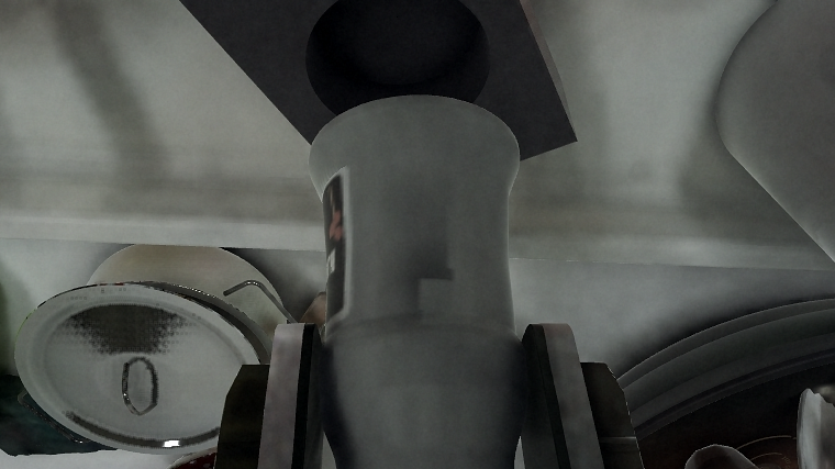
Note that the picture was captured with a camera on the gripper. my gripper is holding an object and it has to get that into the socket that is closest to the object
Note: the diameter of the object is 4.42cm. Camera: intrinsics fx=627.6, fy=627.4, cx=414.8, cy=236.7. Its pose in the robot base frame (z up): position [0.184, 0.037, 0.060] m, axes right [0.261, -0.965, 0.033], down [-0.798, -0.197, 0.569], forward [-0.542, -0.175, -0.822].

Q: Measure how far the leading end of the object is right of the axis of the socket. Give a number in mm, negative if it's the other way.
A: 2.7
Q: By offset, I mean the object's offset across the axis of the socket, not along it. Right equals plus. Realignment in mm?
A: -2.7 mm
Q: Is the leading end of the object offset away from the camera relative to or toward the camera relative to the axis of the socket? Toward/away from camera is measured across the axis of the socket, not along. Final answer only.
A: Toward
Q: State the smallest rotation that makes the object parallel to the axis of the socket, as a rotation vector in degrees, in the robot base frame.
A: [-3, 9, 0]
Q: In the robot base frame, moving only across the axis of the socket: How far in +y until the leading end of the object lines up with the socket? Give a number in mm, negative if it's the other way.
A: 2.0
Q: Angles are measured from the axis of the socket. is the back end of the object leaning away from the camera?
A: yes
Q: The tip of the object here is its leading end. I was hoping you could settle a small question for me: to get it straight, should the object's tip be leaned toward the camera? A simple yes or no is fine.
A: No
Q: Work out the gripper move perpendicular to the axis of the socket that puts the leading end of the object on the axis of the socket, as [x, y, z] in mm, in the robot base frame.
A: [-2.9, 2.0, -0.8]
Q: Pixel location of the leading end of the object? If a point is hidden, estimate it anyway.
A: (414, 160)
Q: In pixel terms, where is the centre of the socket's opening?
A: (398, 67)
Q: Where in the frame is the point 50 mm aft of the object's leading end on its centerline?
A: (422, 397)
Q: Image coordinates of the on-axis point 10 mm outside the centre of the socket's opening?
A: (399, 93)
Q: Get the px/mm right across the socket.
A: 4.0
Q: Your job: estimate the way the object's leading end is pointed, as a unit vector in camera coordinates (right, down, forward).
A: [-0.03, -0.89, 0.46]
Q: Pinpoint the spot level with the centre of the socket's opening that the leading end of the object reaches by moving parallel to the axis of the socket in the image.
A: (409, 59)
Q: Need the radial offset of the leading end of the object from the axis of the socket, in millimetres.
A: 3.6 mm
